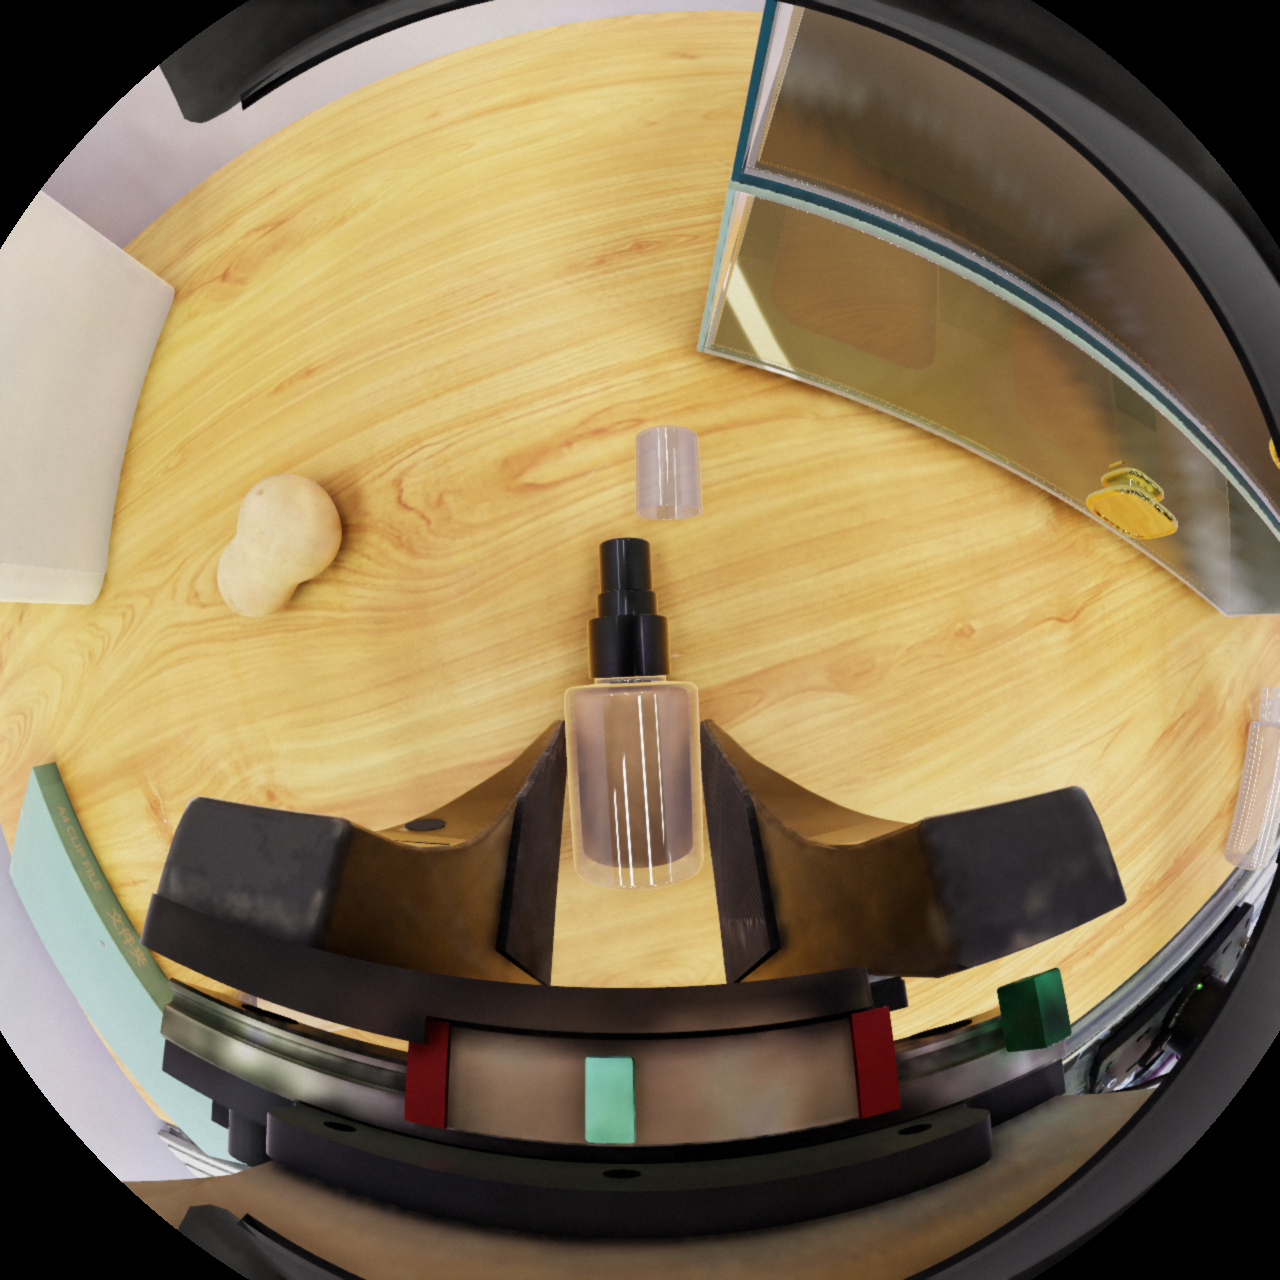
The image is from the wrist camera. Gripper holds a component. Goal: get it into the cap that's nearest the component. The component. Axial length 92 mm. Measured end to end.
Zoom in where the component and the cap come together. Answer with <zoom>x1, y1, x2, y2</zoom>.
<zoom>440, 420, 770, 750</zoom>
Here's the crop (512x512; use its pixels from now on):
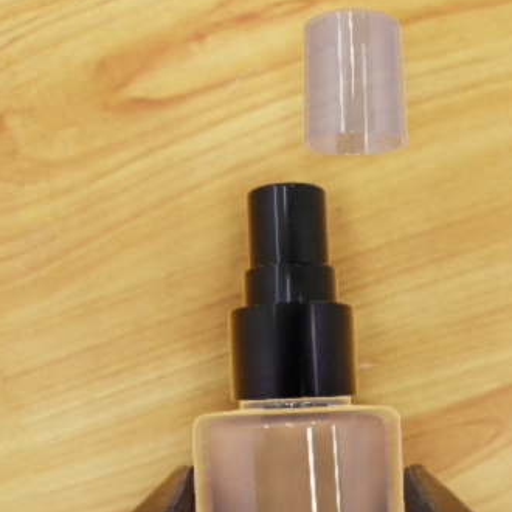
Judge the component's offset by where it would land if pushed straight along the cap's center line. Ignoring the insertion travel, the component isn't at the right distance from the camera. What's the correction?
Move it farther from the camera.
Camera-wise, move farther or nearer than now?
Farther
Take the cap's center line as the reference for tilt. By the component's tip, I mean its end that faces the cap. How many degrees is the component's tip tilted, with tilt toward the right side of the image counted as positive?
-1.5°
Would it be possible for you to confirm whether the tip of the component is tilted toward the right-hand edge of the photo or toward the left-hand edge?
It is tilted toward the left-hand edge.
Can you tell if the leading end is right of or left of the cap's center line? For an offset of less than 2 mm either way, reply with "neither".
Left
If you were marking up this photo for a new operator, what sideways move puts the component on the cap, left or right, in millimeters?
Right, 12.8 mm
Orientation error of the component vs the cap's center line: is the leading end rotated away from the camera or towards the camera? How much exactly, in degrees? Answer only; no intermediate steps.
4.6° away
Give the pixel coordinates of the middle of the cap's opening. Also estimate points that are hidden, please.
(355, 144)
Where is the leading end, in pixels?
(286, 191)
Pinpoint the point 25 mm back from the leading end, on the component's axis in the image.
(292, 327)
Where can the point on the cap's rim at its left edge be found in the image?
(307, 144)
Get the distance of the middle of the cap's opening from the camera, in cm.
15.1 cm
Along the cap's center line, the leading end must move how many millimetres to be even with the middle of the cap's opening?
9.1 mm
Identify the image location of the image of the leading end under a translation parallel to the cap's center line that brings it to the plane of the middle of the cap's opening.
(285, 143)
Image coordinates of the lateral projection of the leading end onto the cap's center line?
(356, 192)
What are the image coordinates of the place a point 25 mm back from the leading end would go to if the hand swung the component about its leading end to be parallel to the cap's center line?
(288, 328)
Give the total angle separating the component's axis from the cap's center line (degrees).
4.9
